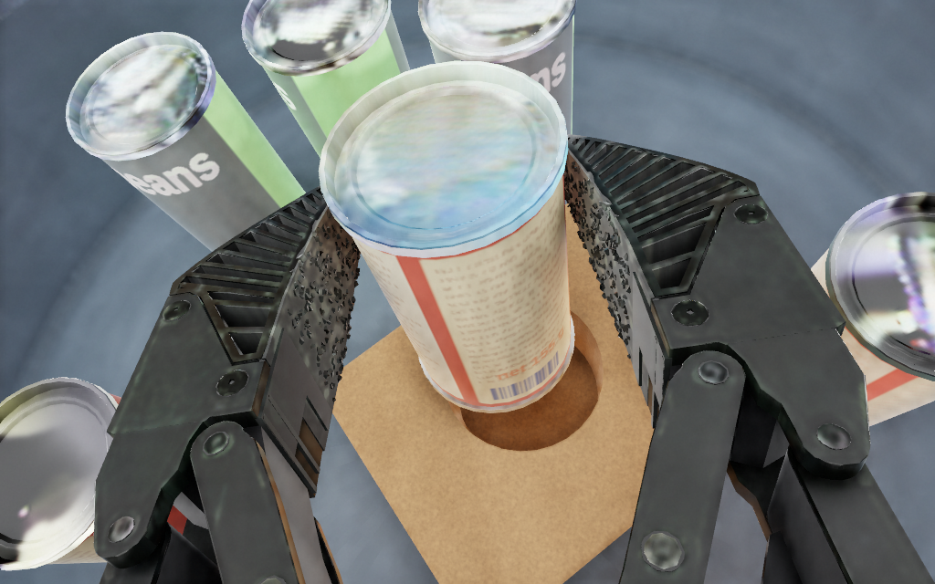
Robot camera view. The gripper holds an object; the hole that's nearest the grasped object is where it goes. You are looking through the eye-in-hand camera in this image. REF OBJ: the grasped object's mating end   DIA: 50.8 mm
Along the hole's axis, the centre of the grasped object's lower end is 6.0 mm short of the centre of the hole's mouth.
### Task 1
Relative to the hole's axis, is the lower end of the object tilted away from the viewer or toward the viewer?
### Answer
Toward
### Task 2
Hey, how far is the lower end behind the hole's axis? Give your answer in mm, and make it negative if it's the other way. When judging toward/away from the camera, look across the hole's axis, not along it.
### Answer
10.6
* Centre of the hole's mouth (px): [521, 369]
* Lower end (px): [495, 338]
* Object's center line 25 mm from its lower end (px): [484, 300]
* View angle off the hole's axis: 16°
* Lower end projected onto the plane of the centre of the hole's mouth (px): [497, 344]
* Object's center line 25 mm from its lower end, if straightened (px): [485, 310]
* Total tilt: 8°
